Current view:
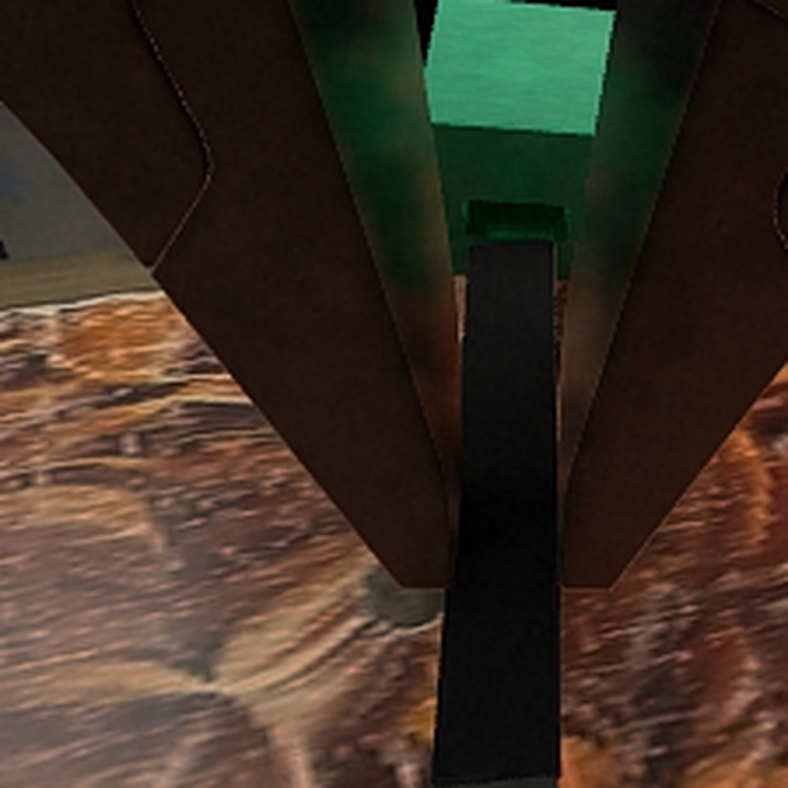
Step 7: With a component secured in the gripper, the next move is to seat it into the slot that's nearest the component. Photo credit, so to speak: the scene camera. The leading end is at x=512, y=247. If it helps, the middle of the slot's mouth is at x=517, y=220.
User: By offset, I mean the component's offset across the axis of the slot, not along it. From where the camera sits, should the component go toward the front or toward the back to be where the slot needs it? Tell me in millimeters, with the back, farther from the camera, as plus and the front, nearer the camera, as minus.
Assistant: -2.6 mm
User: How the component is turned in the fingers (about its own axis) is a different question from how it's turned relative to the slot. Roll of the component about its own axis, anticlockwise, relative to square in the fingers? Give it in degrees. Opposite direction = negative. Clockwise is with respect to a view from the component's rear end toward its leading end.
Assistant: 9
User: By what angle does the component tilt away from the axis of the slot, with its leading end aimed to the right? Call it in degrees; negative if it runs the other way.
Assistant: 0
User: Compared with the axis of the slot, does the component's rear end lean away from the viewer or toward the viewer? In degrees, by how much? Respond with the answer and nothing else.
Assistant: away, 8°
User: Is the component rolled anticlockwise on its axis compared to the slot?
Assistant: yes
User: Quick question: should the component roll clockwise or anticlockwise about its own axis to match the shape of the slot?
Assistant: clockwise
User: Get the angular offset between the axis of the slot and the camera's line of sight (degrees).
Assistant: 25°
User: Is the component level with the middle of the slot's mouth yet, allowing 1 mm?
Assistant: yes
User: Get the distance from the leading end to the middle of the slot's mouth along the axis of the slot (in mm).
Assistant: 0.5 mm
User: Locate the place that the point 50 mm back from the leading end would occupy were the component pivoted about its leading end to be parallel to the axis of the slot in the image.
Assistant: x=504, y=589
